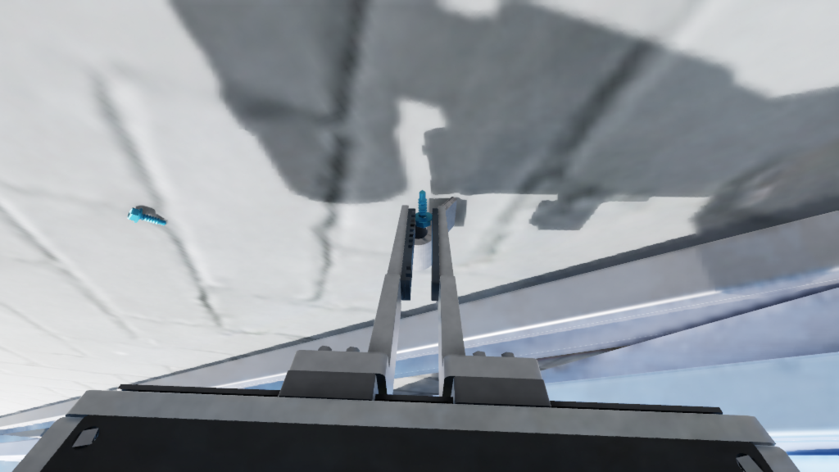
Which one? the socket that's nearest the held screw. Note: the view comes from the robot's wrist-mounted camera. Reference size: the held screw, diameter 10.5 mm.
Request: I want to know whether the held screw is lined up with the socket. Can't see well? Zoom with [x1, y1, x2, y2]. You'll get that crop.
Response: [380, 170, 480, 270]
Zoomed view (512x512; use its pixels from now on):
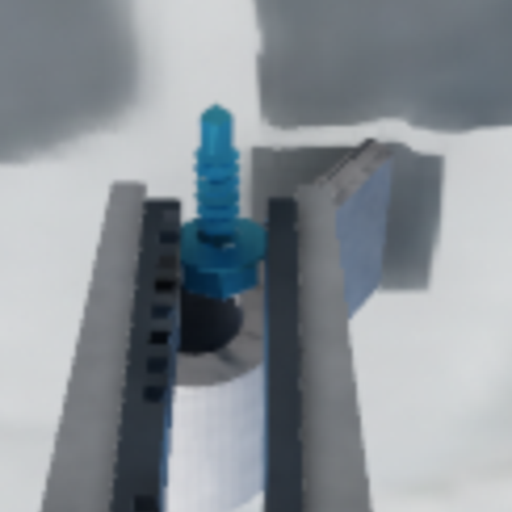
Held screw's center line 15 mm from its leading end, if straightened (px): (218, 181)
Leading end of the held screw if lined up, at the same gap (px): (191, 276)
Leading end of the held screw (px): (219, 279)
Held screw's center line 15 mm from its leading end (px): (217, 154)
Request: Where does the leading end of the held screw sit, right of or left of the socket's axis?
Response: Right
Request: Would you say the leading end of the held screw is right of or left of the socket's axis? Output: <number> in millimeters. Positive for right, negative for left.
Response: +3
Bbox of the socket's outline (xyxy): [141, 274, 244, 354]
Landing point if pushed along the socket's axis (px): (219, 317)
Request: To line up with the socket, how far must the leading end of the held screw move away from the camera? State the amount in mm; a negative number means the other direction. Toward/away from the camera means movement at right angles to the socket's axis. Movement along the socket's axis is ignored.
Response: +1
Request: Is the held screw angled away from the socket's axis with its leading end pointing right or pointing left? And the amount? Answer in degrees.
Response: 0 degrees
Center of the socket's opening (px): (192, 313)
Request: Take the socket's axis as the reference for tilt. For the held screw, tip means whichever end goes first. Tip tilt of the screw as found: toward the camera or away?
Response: As found, the tip is tilted 17° toward the camera.
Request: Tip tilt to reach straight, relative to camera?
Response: 17° away from the camera.
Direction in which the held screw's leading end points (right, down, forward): [0.02, 0.81, 0.58]
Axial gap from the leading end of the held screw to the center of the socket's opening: 6 mm
